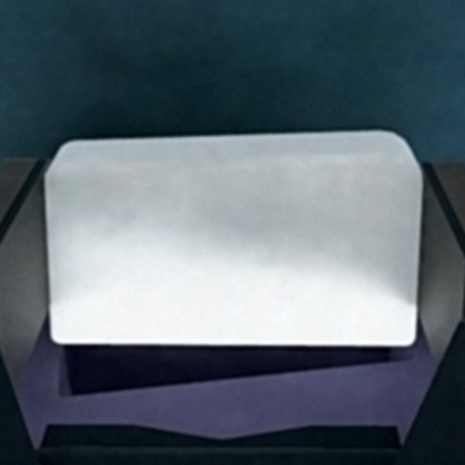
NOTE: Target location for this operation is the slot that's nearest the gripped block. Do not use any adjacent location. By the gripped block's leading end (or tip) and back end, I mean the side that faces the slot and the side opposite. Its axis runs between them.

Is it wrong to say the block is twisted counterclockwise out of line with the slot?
Yes

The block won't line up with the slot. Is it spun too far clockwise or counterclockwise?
It's spun 7° too far clockwise.

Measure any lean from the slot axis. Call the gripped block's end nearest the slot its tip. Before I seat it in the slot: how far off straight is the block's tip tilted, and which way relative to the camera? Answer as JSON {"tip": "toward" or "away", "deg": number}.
{"tip": "toward", "deg": 24}
